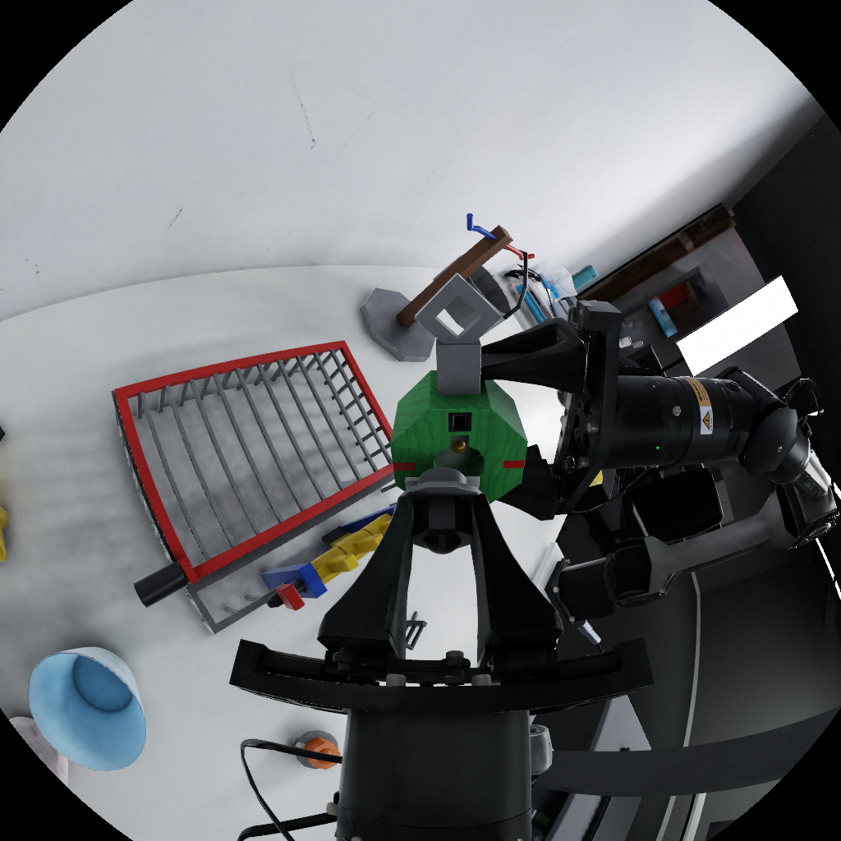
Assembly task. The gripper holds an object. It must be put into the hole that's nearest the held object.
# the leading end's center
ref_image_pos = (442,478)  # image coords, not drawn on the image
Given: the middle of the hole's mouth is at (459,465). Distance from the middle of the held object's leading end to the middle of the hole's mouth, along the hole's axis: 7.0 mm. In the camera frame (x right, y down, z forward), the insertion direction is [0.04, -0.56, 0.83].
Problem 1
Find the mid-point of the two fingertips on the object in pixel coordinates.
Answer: (441,509)

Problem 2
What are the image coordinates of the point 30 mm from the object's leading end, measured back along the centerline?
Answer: (442,536)

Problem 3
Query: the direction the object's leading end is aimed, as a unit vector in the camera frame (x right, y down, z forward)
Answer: [0.03, -0.76, 0.65]

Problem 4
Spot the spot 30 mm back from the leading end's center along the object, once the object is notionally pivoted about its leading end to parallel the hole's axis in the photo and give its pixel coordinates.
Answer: (442,527)

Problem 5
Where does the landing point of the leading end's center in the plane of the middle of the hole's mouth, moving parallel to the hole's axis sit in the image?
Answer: (442,469)

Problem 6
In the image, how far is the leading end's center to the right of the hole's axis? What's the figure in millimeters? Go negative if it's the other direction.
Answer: -8.6

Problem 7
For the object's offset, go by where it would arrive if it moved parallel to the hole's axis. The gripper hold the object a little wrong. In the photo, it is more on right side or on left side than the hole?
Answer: Left side

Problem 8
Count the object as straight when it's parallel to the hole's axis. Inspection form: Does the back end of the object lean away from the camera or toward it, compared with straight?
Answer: The back end leans 15° away from the camera.

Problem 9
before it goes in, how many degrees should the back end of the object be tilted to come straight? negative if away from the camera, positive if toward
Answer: +15°

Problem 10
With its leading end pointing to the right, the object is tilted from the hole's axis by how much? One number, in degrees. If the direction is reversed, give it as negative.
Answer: 1

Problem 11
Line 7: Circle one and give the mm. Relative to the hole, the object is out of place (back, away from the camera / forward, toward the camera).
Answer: Back, away from the camera, 2.0 mm
